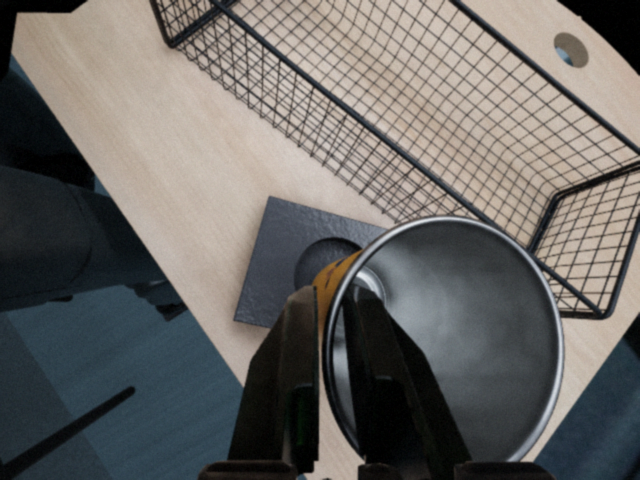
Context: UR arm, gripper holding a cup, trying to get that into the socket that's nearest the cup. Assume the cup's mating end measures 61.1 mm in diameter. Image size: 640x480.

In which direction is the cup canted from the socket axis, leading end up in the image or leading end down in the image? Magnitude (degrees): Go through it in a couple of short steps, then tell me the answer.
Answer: Leading end at (348, 301)
50 mm back along its center line: (376, 313)
If it were straight, that would be at (376, 300)
The difference has a component of 13.4 px down in the image
At about 1.95 px/mm, that's 13.4 / 1.95 = 6.9 mm
Its back end leans asin(6.9 / 50) = 8° that way, so its leading end points up in the image
So: 8° up
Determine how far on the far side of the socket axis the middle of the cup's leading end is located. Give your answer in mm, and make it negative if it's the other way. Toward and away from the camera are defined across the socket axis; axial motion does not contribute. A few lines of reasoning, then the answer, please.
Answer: Leading end at (348, 301), socket at (336, 278)
Gap along the axis ≈ 4.0 mm
Pushed straight in, it lands at (347, 301)
Its miss has a component of 5.9 px farther from the camera
Scale that way ≈ 1.34 px/mm
Offset = 5.9 / 1.34 = 4.4 mm
So: 4.4
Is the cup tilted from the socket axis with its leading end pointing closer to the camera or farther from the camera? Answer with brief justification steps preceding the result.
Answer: Leading end at (348, 301)
50 mm back along its center line: (376, 313)
If it were straight, that would be at (376, 300)
The difference has a component of 2.5 px closer to the camera
At about 1.76 px/mm, that's 2.5 / 1.76 = 1.4 mm
Its back end leans asin(1.4 / 50) = 2° that way, so its leading end points farther from the camera
So: farther
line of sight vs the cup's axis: 19°
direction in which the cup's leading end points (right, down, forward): [-0.20, 0.08, 0.98]
